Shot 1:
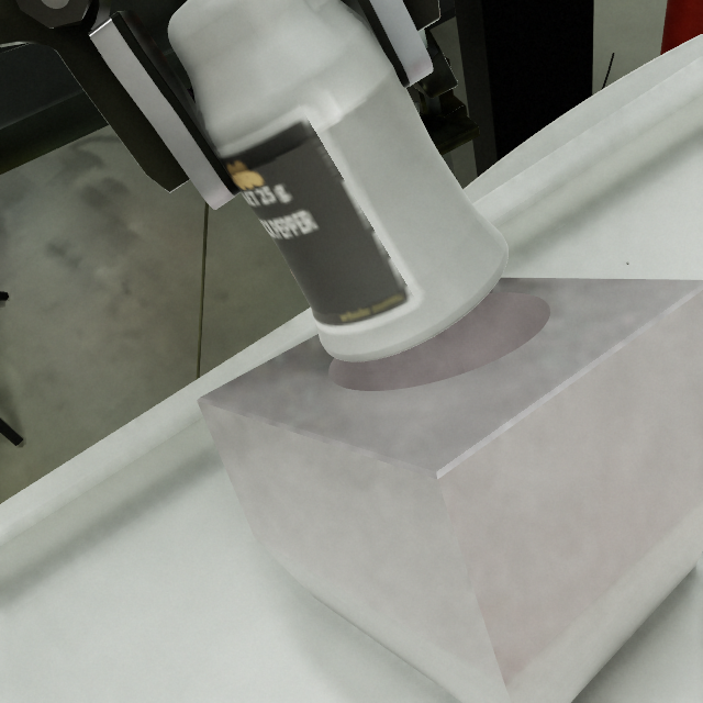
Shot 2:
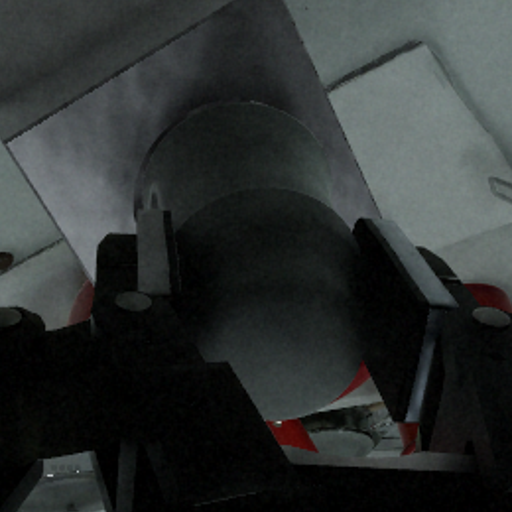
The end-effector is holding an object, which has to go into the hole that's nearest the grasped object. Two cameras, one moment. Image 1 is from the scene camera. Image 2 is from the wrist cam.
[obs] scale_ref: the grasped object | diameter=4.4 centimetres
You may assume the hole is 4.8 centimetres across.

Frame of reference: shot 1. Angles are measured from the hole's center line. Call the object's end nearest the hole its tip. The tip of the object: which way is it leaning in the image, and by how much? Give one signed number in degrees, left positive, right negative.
-12°
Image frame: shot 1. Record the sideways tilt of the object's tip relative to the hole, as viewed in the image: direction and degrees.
Right, 12°
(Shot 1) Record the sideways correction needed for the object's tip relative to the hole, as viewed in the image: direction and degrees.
Left, 12°
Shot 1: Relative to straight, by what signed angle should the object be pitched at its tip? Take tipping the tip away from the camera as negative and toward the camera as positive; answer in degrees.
+9°
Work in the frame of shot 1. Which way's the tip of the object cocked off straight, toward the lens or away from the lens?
Away
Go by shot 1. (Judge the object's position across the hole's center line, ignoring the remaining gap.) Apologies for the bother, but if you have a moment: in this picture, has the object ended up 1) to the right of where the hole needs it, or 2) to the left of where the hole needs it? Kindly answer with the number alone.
2
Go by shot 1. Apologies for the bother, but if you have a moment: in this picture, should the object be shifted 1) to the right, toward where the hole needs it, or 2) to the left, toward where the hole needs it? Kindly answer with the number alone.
1
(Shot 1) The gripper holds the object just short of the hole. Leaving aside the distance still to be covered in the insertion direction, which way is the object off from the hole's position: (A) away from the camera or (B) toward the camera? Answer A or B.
A
